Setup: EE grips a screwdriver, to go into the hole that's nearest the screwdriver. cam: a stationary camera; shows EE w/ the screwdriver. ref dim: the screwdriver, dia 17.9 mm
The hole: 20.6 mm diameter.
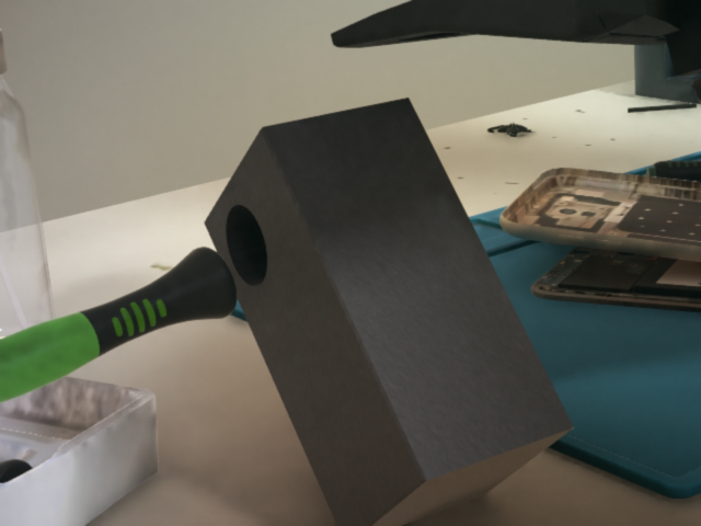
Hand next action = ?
Swing the screwdriver's tail end 8° toward the top of the picture and 2° away from the viewer, pivoting on its leading end. Shift the screwdriver 6 mm toward the top of the picture and 4 mm away from the viewer. Then slide it straight in.
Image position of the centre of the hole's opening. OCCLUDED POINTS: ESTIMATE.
[246, 245]
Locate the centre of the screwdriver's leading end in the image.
[220, 278]
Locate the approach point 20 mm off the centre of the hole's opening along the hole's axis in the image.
[173, 263]
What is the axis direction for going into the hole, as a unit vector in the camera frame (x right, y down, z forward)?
[0.84, -0.22, 0.50]
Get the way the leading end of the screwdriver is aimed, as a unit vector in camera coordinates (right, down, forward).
[0.78, -0.34, 0.53]
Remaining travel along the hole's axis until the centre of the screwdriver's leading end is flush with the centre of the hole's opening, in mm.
11 mm
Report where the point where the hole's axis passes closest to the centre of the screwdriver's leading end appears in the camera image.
[207, 255]
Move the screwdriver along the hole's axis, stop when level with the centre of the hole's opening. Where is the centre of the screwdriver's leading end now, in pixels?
[259, 268]
